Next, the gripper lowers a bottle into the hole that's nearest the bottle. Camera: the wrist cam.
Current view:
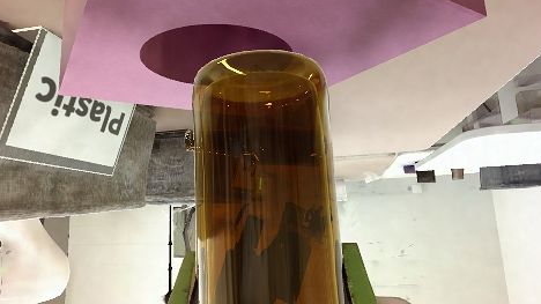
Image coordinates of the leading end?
(258, 72)
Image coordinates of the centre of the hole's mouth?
(218, 60)
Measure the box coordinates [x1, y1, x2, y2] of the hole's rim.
[139, 23, 292, 85]
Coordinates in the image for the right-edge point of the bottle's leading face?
(318, 69)
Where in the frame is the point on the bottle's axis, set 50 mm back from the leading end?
(266, 197)
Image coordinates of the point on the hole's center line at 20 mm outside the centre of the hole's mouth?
(218, 110)
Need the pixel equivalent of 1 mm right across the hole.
2.6
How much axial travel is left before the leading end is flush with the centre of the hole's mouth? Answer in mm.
3 mm
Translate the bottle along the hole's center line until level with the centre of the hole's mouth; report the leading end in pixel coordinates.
(258, 64)
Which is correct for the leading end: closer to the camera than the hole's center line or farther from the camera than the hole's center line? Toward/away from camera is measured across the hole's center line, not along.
Farther
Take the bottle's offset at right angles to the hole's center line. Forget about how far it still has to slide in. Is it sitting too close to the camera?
No
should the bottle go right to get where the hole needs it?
no
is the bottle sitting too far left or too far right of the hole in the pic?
too far right
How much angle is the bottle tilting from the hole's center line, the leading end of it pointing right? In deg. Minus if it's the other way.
-1
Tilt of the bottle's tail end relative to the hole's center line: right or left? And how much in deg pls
Right, 1°
